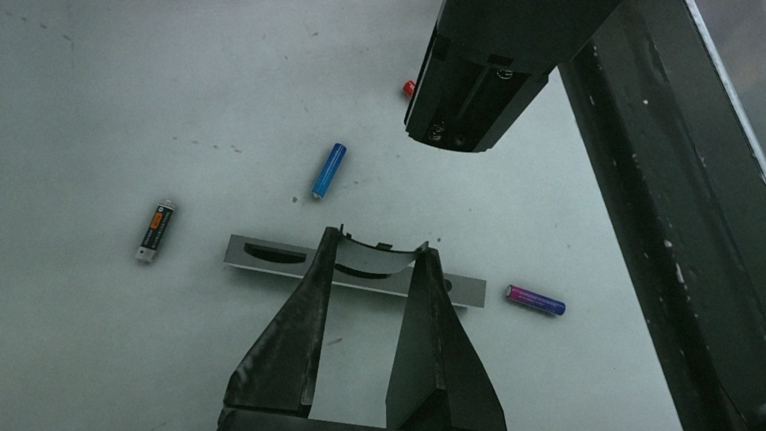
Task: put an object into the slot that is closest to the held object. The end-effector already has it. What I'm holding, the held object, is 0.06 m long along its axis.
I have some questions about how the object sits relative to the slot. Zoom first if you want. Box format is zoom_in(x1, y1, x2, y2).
zoom_in(310, 210, 410, 310)
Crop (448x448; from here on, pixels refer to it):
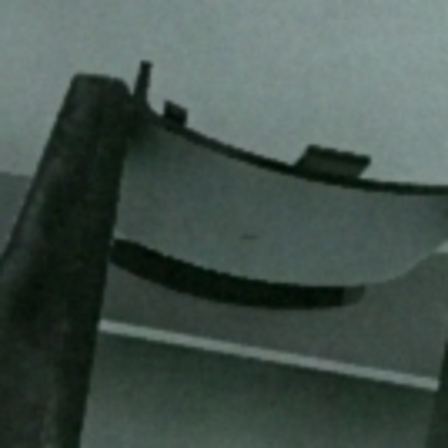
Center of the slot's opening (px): [232, 272]
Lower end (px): [253, 247]
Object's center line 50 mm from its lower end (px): [323, 155]
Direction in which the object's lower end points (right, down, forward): [-0.18, 0.30, 0.94]
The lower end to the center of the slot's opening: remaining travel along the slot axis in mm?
Can't tell exactly when looking along the axis: roughly 24 to 49 mm. A side view would help.
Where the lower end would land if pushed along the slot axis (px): [236, 267]
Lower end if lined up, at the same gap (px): [248, 252]
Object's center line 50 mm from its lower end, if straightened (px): [294, 195]
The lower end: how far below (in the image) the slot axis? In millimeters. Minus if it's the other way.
-0.7
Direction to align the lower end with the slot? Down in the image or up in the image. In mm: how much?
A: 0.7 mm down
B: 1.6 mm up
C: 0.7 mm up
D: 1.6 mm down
A
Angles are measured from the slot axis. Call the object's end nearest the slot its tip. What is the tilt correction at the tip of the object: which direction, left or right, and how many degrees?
Right, 3.2°
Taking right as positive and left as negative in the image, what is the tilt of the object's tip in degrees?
-3.2°
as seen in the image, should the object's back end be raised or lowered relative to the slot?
it should be lowered.
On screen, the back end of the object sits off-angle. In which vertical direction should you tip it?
Down
